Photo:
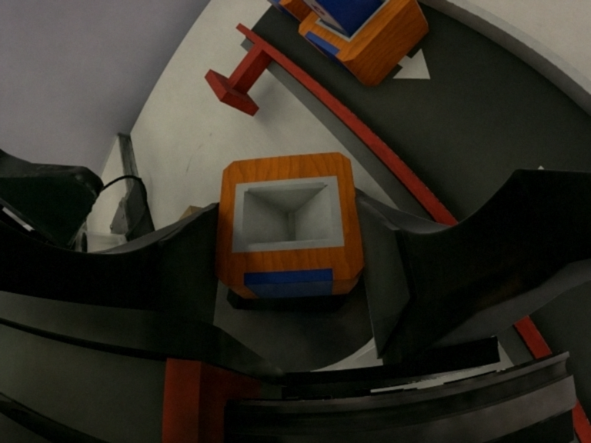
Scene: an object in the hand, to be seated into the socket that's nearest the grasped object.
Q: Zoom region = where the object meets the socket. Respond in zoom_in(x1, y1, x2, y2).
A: zoom_in(170, 130, 400, 360)
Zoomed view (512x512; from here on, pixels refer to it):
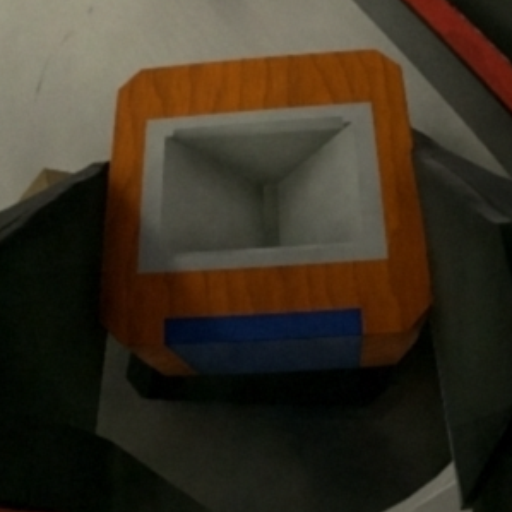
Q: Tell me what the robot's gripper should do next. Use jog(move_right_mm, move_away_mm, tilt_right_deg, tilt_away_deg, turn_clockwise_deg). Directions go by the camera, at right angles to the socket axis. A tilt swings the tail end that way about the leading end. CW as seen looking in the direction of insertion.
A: jog(-5.8, -3.0, 0, 12, 5)
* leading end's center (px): (274, 243)
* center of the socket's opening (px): (263, 283)
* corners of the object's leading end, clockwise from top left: (154, 141), (391, 123), (417, 363), (144, 376)
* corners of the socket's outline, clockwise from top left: (165, 186), (389, 178), (391, 405), (121, 397)
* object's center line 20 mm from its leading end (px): (265, 209)
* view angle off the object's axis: 22 degrees
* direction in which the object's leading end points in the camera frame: [0.09, 0.41, 0.91]
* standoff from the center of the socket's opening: 10.6 mm
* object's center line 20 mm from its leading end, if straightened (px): (259, 193)
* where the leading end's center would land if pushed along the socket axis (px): (281, 266)
